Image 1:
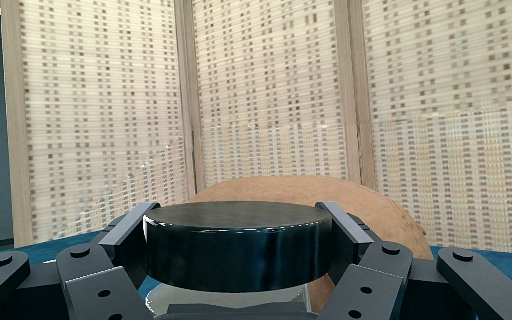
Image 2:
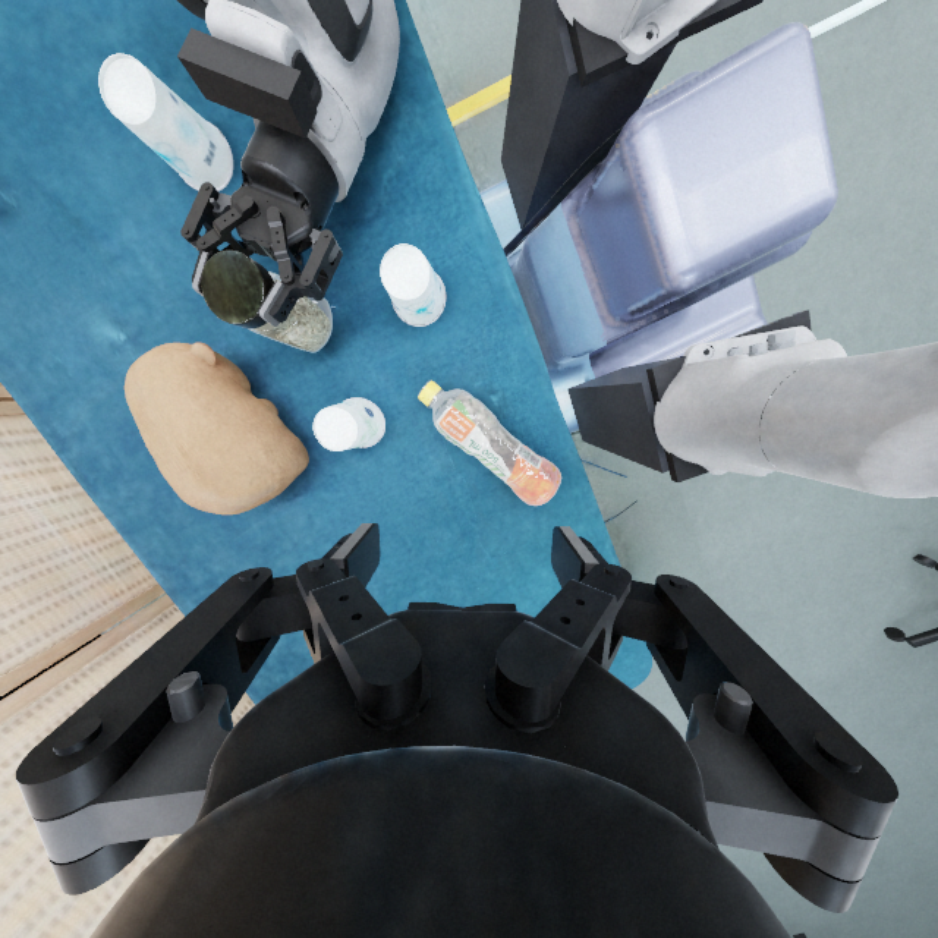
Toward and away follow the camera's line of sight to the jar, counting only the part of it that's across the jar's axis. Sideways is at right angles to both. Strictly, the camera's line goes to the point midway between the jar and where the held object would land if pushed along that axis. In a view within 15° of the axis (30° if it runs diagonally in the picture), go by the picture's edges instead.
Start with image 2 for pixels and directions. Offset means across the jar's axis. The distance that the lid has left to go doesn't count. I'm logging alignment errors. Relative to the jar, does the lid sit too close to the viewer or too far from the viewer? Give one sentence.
It sits too far from the viewer.

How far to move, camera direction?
4.8 mm toward the camera.

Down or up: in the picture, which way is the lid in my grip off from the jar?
up

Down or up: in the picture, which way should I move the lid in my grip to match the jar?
down

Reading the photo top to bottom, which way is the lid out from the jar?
Toward the top

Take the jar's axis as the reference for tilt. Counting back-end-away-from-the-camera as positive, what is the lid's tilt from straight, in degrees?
5.4 degrees

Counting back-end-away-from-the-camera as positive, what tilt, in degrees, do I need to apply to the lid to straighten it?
-5.4 degrees

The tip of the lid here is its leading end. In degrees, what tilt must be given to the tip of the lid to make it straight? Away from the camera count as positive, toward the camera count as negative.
+5.4°
